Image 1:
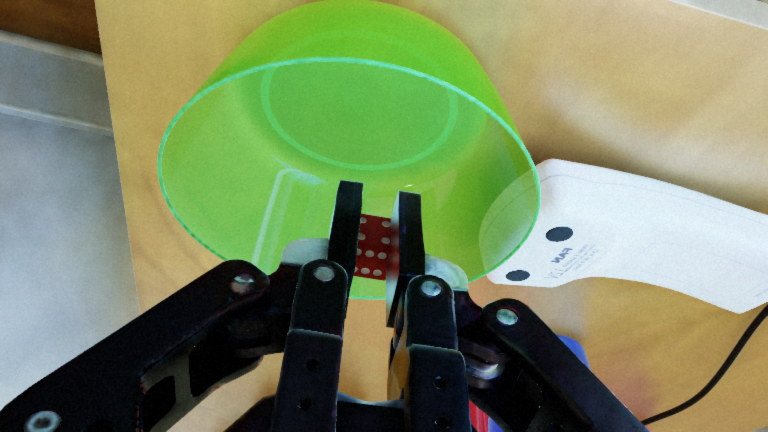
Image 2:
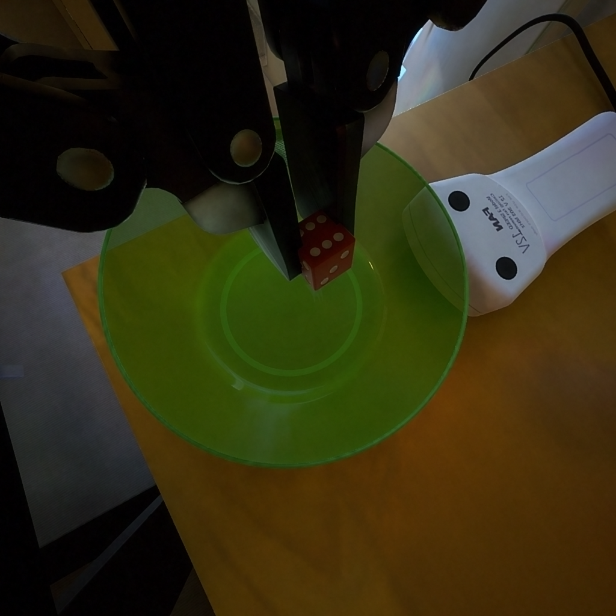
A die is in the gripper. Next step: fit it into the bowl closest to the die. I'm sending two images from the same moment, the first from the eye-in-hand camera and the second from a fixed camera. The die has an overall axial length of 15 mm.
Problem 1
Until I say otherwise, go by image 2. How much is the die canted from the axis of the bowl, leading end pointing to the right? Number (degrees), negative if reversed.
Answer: +9.7
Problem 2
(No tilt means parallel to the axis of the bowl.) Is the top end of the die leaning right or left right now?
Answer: Left
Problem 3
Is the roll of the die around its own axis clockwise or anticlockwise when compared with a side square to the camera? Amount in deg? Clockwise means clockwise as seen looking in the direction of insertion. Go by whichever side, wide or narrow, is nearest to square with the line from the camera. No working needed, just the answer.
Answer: Anticlockwise, 32.6°
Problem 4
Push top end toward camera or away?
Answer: toward
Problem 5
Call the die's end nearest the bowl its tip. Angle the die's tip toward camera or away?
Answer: away
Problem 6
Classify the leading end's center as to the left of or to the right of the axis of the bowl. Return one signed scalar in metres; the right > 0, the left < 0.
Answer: +0.0095
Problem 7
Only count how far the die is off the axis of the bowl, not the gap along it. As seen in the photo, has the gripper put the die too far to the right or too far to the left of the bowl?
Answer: It has put it too far to the right.
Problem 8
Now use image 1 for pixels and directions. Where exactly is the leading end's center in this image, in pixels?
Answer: (369, 230)
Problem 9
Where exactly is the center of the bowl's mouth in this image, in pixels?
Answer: (349, 209)
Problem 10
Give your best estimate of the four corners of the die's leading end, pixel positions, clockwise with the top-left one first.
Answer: (351, 210), (395, 218), (386, 250), (343, 243)
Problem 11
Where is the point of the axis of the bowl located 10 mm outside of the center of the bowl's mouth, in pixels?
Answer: (346, 235)
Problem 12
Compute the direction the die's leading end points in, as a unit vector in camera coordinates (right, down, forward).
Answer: [0.02, -0.65, 0.76]
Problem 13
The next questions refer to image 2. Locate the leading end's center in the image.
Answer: (320, 264)
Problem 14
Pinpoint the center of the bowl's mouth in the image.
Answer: (290, 266)
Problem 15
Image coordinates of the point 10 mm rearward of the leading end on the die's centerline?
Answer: (319, 245)
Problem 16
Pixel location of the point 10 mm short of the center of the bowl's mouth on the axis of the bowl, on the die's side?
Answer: (290, 254)
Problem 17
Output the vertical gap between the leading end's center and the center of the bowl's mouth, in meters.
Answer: 0.0033 m
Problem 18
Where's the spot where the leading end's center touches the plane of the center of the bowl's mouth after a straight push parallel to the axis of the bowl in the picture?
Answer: (319, 267)
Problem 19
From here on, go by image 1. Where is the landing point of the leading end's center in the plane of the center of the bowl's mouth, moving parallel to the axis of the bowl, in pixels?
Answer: (370, 222)
